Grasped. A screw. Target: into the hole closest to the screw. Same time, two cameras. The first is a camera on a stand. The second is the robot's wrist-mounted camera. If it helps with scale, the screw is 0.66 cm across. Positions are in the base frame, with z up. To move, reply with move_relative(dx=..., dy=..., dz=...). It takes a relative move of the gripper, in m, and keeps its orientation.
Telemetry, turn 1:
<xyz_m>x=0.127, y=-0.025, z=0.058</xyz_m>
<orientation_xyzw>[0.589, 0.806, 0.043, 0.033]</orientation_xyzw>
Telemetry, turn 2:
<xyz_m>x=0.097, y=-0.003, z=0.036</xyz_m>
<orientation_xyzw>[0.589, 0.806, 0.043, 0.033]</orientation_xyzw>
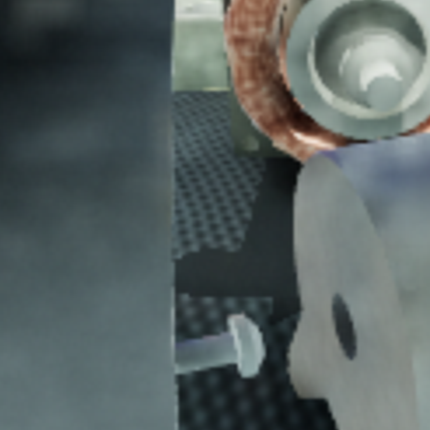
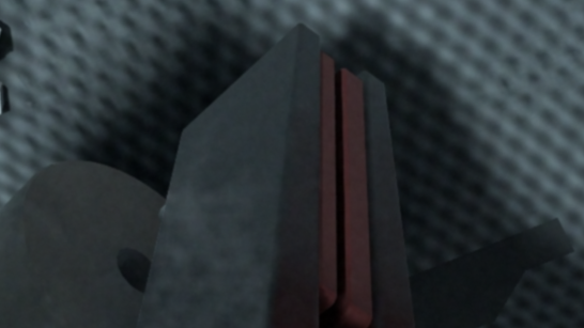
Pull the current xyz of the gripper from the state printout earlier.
x=0.097, y=-0.003, z=0.036
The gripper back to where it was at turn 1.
move_relative(dx=0.030, dy=-0.022, dz=0.022)
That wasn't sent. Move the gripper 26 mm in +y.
move_relative(dx=0.000, dy=0.026, dz=0.000)
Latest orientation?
[0.589, 0.806, 0.043, 0.033]
